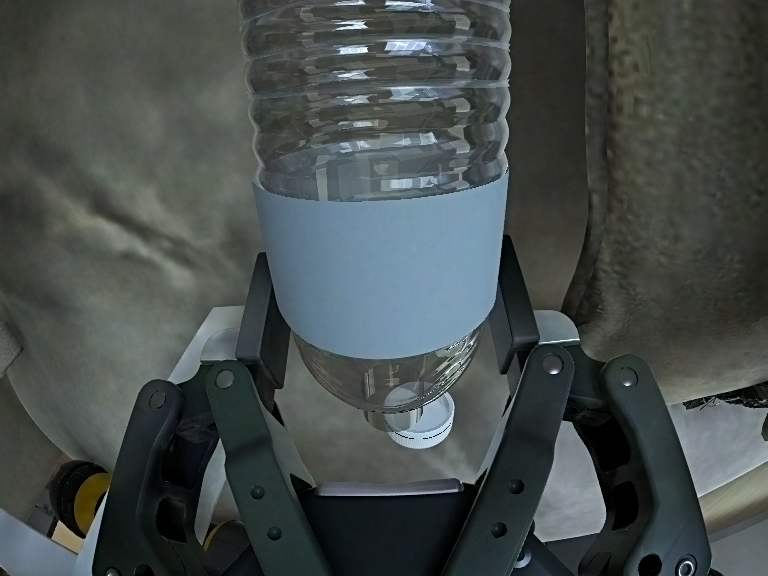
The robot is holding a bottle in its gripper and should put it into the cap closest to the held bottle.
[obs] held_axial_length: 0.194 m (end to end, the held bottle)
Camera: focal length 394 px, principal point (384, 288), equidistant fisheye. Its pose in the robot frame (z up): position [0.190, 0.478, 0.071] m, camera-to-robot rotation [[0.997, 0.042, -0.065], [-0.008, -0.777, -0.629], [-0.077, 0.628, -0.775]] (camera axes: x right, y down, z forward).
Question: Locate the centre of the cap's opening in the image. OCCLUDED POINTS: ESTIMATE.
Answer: (418, 405)

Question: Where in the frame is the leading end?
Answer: (393, 408)

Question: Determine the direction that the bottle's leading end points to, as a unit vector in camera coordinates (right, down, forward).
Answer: [0.05, 0.85, 0.53]

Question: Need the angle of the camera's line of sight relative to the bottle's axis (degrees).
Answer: 40

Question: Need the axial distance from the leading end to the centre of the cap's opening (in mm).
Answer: 1.2

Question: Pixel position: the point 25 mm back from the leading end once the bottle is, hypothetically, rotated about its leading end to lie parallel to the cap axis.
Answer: (390, 362)

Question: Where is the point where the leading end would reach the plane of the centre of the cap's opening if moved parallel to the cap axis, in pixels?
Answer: (393, 411)

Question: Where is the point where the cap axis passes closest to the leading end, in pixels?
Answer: (418, 403)

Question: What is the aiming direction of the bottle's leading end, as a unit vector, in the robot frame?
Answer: [0.05, -0.99, 0.12]

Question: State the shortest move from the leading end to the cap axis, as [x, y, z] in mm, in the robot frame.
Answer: [9.8, 0.2, -2.9]

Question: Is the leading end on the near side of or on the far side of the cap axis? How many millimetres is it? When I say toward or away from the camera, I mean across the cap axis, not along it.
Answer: 2.3 mm to the near side

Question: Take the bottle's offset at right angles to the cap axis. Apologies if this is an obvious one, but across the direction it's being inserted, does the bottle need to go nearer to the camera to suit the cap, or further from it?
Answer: further

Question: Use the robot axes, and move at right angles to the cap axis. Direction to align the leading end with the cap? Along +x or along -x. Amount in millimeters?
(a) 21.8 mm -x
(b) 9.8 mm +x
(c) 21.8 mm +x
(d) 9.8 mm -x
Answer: b

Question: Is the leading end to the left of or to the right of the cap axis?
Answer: Left
